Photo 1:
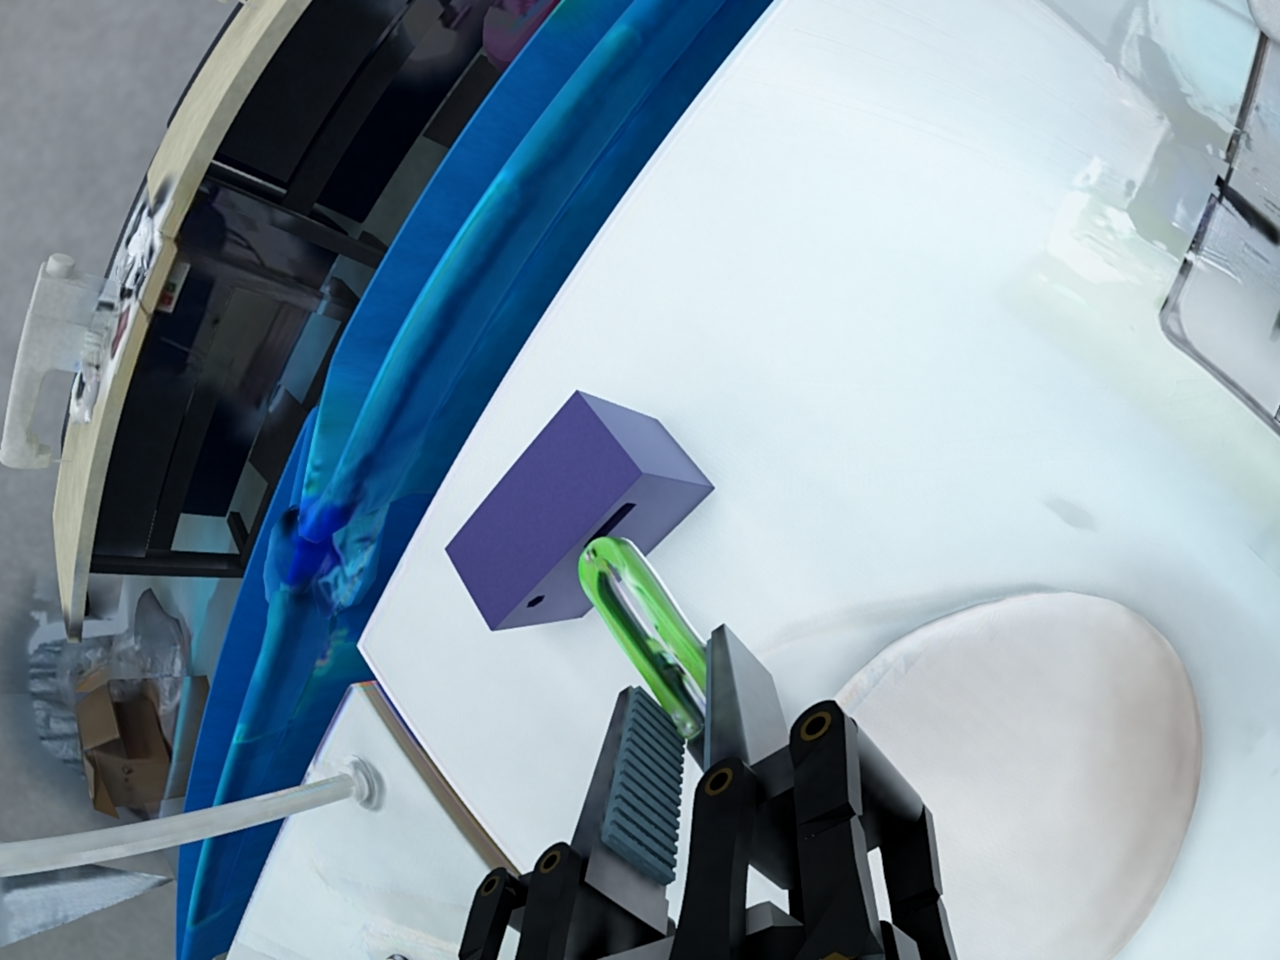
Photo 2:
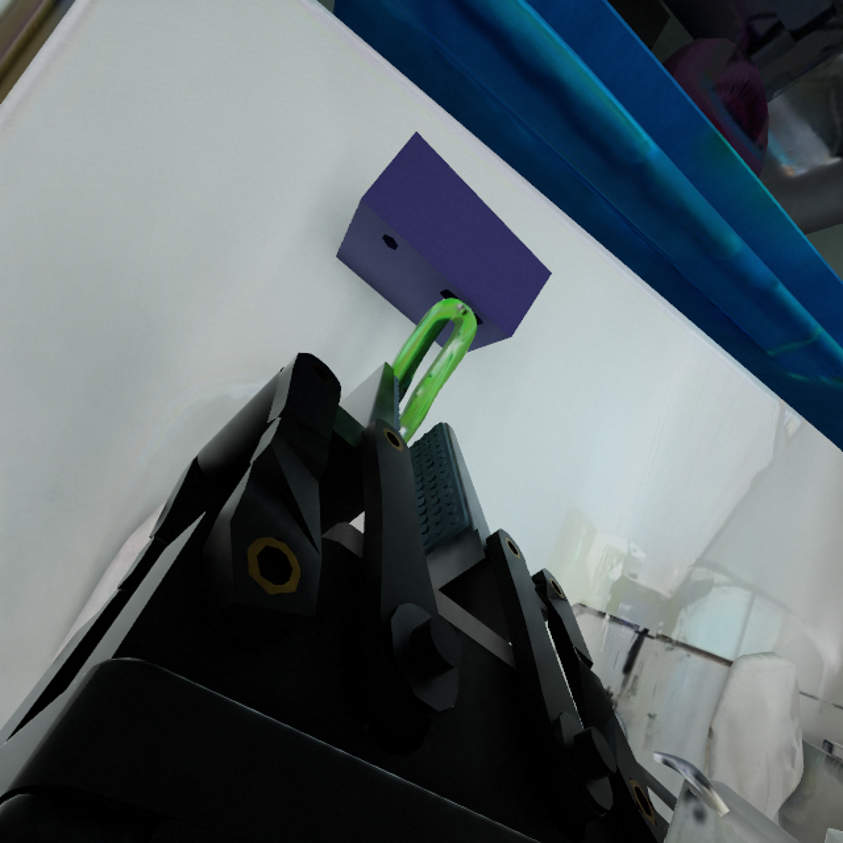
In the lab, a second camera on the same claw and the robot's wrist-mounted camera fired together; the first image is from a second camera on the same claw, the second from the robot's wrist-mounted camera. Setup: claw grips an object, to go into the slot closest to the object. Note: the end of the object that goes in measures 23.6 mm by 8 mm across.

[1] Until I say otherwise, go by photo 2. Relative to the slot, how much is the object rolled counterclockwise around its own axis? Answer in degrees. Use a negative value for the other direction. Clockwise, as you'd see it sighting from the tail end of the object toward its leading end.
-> 4
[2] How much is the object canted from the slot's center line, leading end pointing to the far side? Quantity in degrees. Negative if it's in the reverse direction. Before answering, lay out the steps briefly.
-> Leading end at (462, 306)
30 mm back along its center line: (427, 360)
If it were straight, that would be at (425, 360)
The difference has a component of 1.4 px to the near side
At about 0.83 px/mm, that's 1.4 / 0.83 = 1.7 mm
Its tail end leans asin(1.7 / 30) = 3° that way, so its leading end points to the far side
So: 3
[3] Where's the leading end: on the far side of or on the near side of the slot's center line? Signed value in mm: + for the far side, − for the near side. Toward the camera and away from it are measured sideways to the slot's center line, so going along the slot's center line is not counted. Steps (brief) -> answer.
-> Photo 2: leading end at (462, 306), slot at (462, 307)
Photo 1: leading end at (593, 545), slot at (608, 526)
Let g be the gap along the axis, d the offset away from photo 2's camera, and s the offset to the right in photo 2
s ≈ 0.1 mm
In photo 2 it looks -0.6 mm out along the axis: 0.88 g + 0.48 d = -0.6
In photo 1 it looks -7.8 mm across the axis (right is positive): 0.62 d + 0.78 s = -7.8
Solving: g = 6.2 mm, d = -12.7 mm
So: -12.7
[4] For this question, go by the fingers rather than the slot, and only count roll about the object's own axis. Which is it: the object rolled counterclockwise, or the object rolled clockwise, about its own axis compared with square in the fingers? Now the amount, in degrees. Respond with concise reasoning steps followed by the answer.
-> Across its leading end, its midline runs from (452, 298) to (472, 314)
Square in the fingers, that would run from (454, 297) to (471, 315)
So it's rolled about 10° counterclockwise
So: counterclockwise, 10 degrees
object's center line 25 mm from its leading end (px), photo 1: (633, 606)
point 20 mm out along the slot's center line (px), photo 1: (641, 571)
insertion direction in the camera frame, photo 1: [-0.56, -0.72, 0.40]
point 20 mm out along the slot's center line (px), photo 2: (439, 340)
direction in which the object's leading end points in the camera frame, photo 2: [0.51, -0.82, 0.27]
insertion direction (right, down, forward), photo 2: [0.54, -0.81, 0.22]
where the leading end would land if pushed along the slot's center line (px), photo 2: (470, 295)
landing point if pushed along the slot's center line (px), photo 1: (583, 531)
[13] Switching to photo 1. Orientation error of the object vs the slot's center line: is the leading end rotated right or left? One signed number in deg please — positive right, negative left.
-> 1
